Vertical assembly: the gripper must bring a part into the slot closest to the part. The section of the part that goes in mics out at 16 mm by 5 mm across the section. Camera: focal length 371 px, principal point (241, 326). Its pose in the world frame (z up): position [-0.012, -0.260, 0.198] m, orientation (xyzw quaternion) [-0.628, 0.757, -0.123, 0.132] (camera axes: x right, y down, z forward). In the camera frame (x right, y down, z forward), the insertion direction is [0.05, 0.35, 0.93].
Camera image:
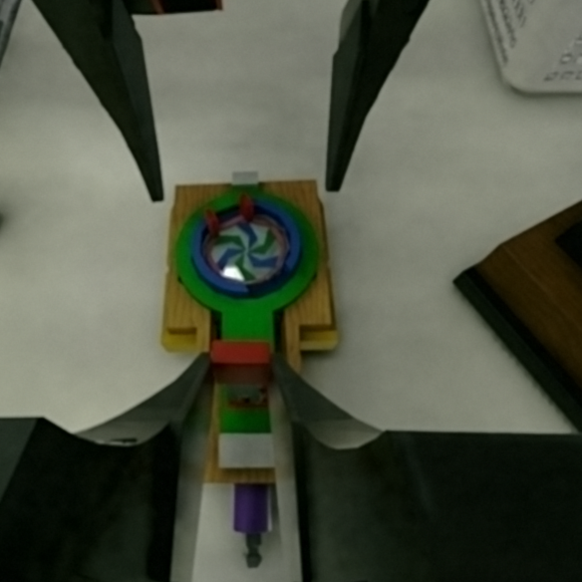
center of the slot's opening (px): (248, 396)
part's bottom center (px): (244, 399)
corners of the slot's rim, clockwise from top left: (231, 390), (265, 390), (266, 403), (231, 403)
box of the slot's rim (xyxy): [231, 390, 266, 403]
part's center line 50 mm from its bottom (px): (241, 353)
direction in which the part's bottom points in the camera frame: [0.03, 0.51, 0.86]
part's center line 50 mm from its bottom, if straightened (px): (238, 376)
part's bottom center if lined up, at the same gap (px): (248, 395)
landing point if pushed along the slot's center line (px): (244, 401)
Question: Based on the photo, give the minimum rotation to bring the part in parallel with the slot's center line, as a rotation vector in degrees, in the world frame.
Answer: [-3, -10, 0]
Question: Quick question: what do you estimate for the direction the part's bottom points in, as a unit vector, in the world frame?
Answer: [-0.17, 0.05, -0.98]
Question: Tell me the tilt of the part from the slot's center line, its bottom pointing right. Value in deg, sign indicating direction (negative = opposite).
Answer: -1
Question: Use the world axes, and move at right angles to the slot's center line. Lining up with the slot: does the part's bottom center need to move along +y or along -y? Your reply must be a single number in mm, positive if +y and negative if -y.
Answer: -2
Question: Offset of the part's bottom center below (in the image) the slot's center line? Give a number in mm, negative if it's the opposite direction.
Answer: 2
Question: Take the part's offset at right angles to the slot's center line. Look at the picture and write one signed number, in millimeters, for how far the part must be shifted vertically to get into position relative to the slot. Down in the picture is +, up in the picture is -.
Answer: -2 mm
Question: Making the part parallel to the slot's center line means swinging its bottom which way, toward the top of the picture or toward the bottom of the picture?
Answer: up
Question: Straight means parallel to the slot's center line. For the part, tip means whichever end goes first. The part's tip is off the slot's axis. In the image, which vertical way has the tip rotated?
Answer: Down
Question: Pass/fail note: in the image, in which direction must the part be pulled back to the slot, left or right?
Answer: Right
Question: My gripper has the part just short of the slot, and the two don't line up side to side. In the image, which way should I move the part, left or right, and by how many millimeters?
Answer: Right, 2 mm
